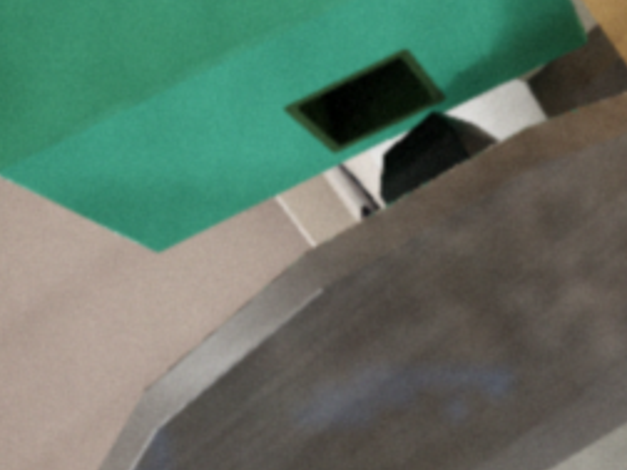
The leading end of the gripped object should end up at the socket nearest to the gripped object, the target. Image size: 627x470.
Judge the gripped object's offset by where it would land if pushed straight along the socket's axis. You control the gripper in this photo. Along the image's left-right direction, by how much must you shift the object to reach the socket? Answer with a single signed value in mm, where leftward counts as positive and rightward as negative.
+4.0 mm
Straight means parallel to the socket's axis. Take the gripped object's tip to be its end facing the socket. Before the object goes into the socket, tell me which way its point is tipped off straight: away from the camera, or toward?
Away
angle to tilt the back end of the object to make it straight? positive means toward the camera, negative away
-2.3°
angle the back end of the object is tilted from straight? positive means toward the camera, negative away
+2.3°
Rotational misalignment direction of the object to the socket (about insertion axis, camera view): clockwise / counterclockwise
counterclockwise
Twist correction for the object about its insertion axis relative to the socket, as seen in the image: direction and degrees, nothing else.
clockwise 19.4°
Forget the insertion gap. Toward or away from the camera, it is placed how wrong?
Too far away from the camera
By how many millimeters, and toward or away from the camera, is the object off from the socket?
5.0 mm away from the camera.
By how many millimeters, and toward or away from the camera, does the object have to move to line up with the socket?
5.0 mm toward the camera.
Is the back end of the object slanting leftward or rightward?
It slants rightward.
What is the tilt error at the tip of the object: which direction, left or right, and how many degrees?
Left, 5.1°
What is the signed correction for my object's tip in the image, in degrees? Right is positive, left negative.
5.1°
